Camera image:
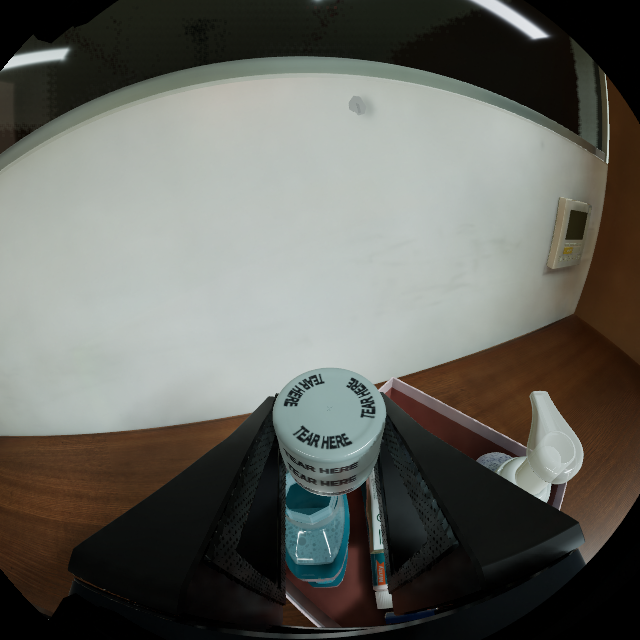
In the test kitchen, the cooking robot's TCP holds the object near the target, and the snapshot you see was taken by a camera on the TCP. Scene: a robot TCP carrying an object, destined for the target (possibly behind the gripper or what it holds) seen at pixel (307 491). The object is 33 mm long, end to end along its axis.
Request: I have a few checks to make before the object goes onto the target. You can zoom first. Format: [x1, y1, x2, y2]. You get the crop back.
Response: [210, 370, 440, 600]
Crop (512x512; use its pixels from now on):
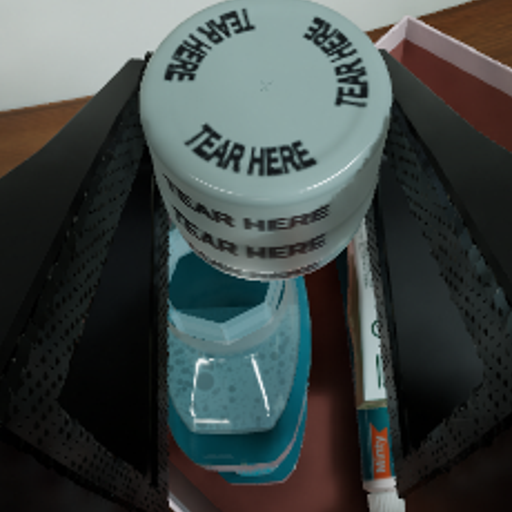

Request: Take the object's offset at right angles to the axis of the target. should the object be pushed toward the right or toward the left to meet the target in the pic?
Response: toward the left

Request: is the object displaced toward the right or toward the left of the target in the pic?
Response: toward the right
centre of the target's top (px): [216, 270]
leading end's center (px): [268, 191]
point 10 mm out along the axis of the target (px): [210, 250]
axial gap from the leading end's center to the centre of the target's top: 0.0285 m
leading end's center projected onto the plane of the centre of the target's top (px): [273, 258]
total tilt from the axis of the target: 6.0°
